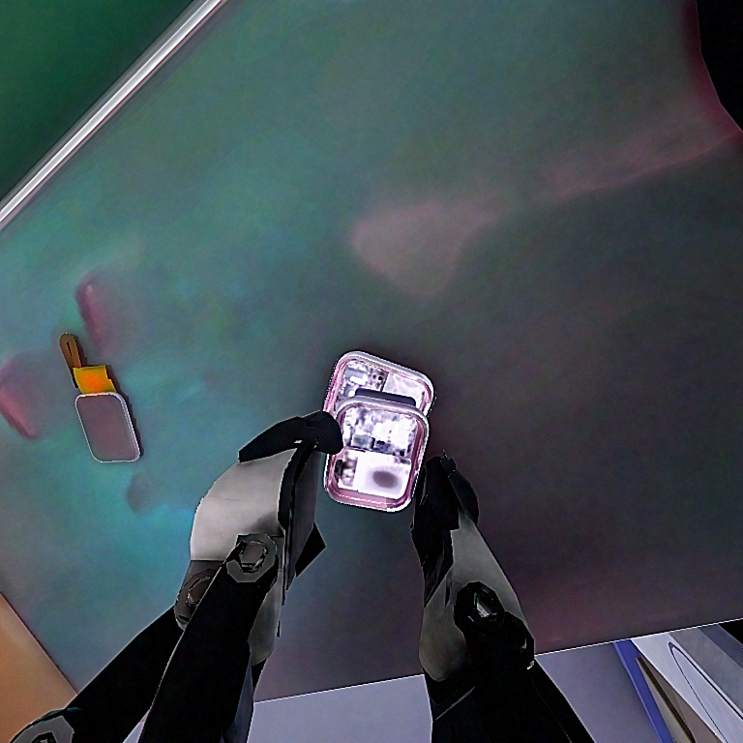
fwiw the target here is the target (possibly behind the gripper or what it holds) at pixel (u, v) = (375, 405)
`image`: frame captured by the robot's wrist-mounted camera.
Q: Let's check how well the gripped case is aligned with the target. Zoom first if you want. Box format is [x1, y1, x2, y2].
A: [230, 310, 480, 560]
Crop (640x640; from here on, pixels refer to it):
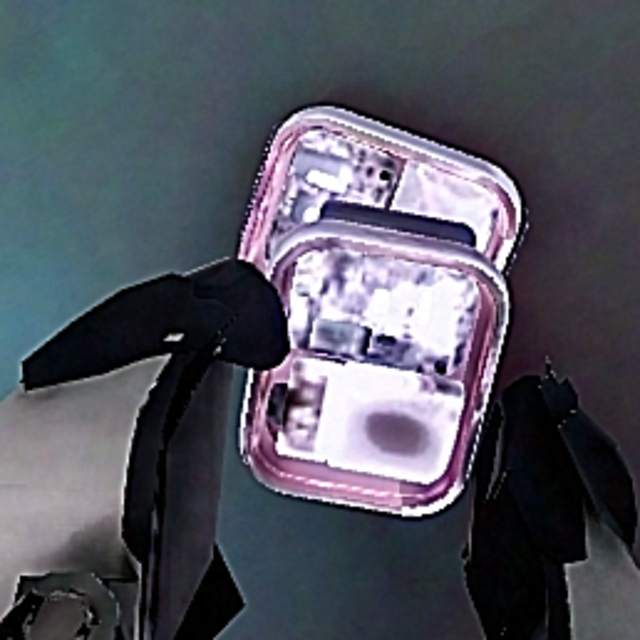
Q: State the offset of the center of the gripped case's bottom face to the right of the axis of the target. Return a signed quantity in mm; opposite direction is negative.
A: 6.0
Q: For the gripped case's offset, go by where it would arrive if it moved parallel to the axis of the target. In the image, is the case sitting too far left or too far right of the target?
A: Right
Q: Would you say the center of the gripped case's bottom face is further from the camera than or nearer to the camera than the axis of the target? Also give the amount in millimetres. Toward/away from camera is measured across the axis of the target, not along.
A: 15.8 mm further
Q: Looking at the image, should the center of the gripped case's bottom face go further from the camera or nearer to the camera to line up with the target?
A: nearer
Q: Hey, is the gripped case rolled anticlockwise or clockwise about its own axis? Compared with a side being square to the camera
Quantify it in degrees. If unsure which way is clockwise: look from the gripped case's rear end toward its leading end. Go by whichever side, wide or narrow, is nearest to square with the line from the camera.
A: 10° clockwise
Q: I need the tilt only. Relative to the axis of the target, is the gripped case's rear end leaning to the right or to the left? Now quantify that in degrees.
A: 8° right
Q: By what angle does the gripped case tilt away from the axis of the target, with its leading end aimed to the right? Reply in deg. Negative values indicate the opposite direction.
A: -8
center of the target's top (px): (372, 244)
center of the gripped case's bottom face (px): (371, 344)
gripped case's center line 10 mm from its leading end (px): (370, 374)
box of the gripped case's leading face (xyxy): [253, 190, 498, 485]
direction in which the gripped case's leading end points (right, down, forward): [0.02, -0.21, 0.98]
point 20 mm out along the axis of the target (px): (351, 288)
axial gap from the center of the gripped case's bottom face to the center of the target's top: 4.0 mm
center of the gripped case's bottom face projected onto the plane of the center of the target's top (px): (374, 334)
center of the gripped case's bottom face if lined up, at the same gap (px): (368, 251)
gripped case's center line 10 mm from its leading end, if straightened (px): (361, 374)
